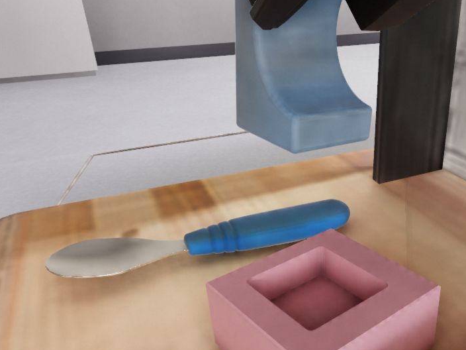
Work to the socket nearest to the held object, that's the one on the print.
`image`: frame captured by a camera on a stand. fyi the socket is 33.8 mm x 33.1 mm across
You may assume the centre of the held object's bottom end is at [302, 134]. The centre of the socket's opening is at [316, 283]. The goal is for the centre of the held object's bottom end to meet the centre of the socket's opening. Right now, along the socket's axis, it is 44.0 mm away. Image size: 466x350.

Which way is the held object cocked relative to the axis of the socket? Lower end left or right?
left
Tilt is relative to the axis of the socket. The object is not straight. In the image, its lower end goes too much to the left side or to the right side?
left
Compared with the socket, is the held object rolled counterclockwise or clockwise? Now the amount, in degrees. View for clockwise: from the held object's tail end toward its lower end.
clockwise, 0.7 degrees
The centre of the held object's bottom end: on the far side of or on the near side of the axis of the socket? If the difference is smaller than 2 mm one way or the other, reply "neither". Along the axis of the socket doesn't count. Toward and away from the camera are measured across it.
far side
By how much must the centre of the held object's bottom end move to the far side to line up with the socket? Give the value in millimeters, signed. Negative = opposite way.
-16.7
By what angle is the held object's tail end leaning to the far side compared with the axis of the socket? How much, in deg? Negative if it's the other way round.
1.0
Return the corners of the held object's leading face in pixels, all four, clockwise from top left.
[234, 127], [309, 116], [370, 141], [293, 156]
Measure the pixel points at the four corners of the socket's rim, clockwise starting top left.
[243, 280], [321, 245], [390, 285], [310, 332]
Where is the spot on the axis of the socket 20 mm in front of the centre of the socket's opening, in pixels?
[315, 228]
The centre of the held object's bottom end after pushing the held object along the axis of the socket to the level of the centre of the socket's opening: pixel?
[307, 255]
